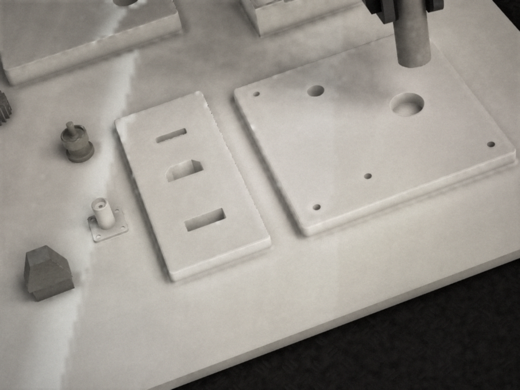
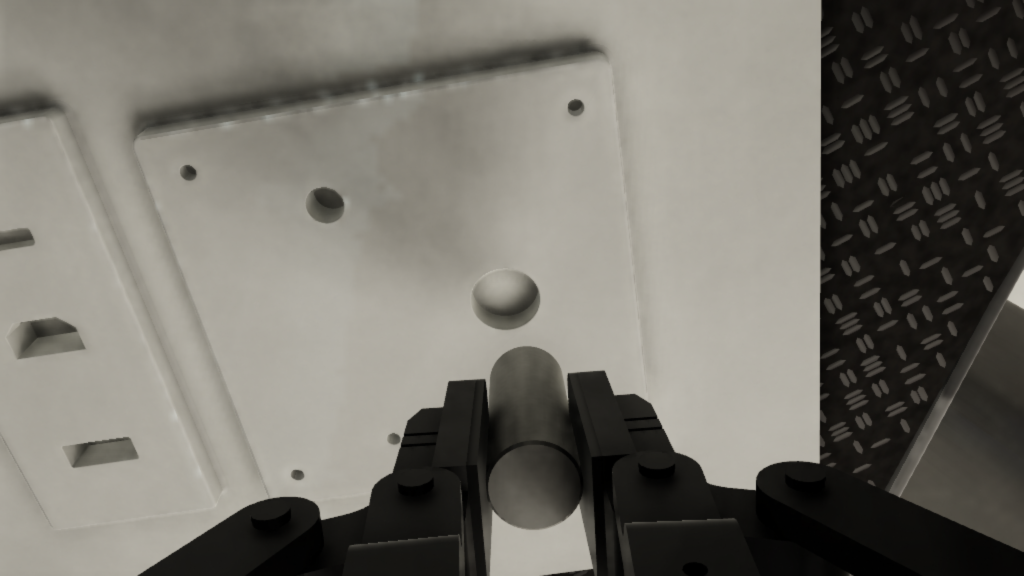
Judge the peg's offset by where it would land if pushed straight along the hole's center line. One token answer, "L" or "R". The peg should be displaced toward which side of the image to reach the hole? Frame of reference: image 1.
L

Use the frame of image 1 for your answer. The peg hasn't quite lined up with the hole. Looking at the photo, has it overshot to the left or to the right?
It has overshot to the right.

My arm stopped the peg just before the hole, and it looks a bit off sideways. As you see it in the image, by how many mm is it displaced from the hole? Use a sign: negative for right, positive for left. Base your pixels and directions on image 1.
-5.2 mm

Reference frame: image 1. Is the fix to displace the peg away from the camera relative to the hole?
Yes

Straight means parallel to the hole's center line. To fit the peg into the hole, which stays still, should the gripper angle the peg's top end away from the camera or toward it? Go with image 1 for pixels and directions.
Angle the top end 12.8 degrees toward the camera.

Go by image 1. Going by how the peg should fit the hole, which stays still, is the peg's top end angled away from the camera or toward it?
The top end is angled 12.8 degrees away from the camera.

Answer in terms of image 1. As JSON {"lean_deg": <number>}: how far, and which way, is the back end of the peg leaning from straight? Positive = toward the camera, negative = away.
{"lean_deg": -12.8}

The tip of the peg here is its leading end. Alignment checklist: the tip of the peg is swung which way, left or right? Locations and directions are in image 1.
right

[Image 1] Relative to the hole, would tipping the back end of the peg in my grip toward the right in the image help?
Yes

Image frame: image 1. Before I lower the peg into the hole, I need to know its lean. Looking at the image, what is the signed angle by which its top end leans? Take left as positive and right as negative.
2.8°
